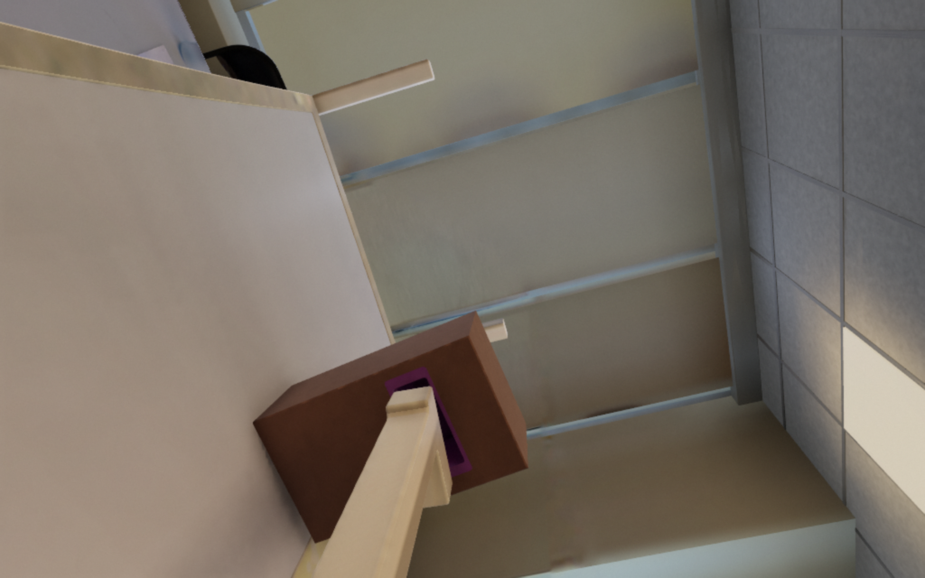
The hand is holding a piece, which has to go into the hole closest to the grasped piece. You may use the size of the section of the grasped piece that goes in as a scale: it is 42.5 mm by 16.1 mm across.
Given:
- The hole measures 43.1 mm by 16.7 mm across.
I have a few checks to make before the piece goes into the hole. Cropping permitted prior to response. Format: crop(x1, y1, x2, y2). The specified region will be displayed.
crop(290, 238, 630, 578)
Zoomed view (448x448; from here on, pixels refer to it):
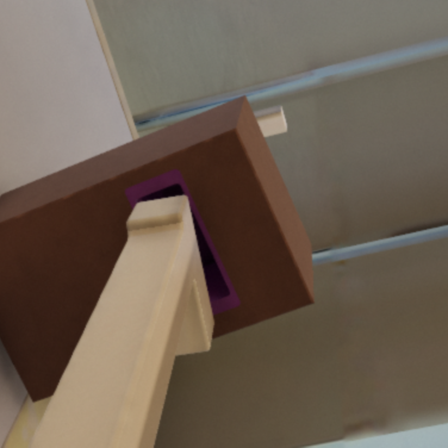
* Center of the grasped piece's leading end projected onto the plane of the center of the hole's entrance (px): (187, 230)
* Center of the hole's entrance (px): (183, 247)
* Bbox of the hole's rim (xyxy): [134, 182, 231, 310]
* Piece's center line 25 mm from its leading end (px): (163, 304)
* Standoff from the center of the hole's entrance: 24.4 mm
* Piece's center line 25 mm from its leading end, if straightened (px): (161, 304)
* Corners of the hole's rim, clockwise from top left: (134, 200), (179, 182), (231, 294), (186, 310)

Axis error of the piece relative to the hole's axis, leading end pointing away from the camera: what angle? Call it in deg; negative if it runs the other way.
1
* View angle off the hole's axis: 26 degrees

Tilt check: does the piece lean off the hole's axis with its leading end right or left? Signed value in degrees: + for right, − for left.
-1
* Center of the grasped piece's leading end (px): (175, 262)

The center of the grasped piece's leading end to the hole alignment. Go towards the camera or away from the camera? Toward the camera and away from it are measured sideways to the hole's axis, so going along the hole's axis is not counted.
Away

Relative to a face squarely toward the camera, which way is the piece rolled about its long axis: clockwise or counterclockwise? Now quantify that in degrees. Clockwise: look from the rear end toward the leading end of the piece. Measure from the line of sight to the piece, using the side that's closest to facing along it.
27 degrees counterclockwise

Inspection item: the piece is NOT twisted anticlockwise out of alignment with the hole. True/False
True

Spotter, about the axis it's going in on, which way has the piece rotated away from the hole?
Clockwise
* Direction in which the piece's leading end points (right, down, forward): [0.07, -0.19, 0.98]
